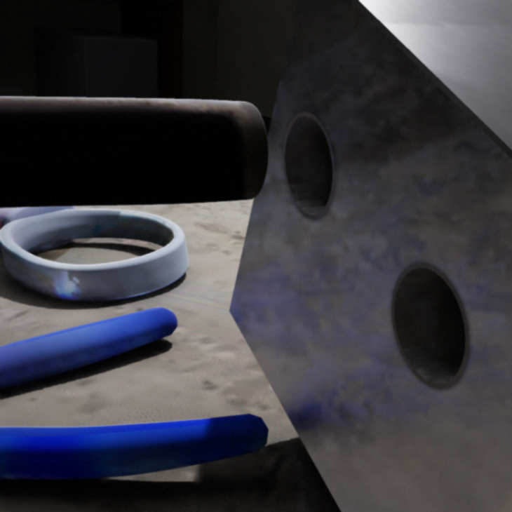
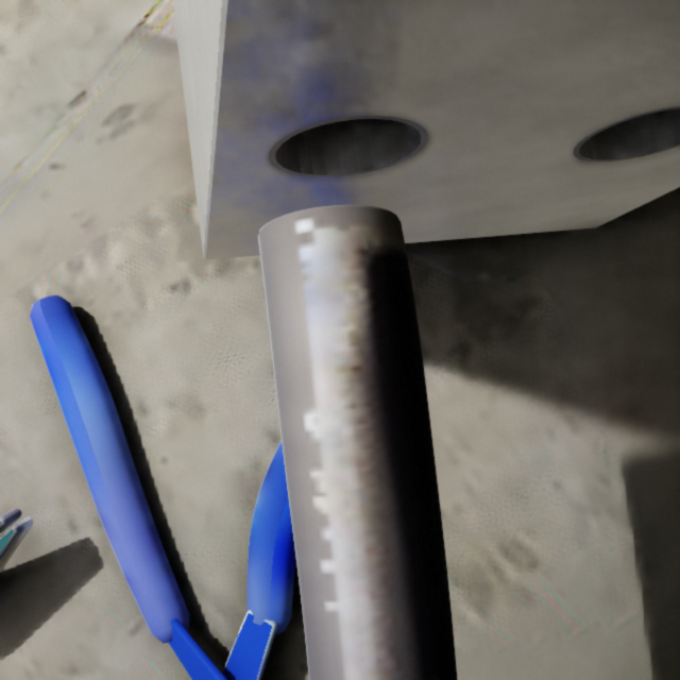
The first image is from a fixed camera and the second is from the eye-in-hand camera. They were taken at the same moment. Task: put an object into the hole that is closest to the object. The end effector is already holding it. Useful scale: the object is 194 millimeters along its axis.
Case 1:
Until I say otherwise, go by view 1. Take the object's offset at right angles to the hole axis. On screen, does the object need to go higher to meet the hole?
No

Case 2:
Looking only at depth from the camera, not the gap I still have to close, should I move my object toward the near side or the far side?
Toward the near side.

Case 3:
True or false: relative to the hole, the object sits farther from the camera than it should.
True

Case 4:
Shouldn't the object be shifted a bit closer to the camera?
Yes
